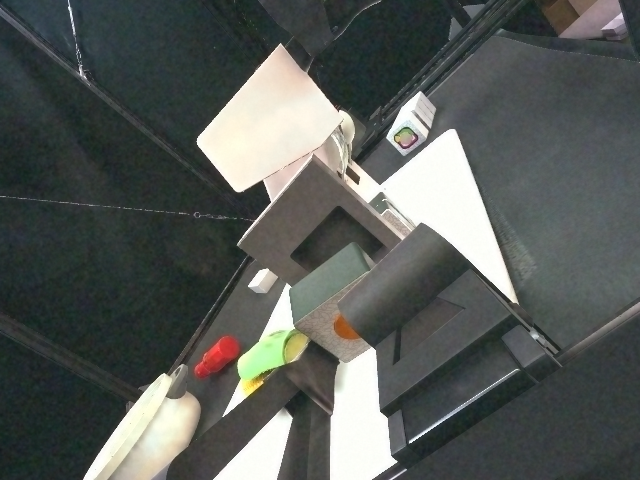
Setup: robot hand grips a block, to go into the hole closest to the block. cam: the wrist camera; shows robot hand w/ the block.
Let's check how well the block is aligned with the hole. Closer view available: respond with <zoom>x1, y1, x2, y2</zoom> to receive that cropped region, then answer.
<zoom>230, 180, 430, 380</zoom>
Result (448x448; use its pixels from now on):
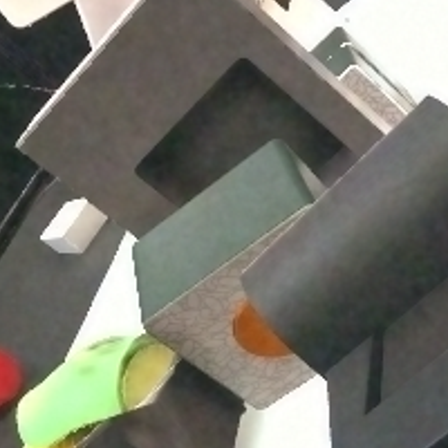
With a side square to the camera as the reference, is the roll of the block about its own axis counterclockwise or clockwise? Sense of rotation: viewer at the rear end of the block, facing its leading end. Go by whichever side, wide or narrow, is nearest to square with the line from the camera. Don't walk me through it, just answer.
counterclockwise
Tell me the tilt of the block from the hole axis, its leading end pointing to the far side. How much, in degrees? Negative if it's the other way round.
-11
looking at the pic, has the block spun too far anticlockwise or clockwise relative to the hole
clockwise
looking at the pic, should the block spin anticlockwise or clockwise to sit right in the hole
anticlockwise
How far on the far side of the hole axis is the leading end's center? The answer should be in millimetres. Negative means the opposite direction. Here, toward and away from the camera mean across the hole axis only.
5
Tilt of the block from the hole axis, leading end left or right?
left
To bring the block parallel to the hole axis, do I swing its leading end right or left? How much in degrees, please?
11° right
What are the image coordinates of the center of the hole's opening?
x=246, y=166
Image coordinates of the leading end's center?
x=253, y=239
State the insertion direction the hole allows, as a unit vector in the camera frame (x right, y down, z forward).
[0.02, -0.39, 0.92]
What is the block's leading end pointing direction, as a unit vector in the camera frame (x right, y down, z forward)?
[-0.19, -0.52, 0.83]
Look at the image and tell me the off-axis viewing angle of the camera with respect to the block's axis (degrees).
44
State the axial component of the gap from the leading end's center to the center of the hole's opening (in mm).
24
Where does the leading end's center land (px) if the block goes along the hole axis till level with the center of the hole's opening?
x=248, y=184
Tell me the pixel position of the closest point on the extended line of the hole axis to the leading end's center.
x=251, y=218
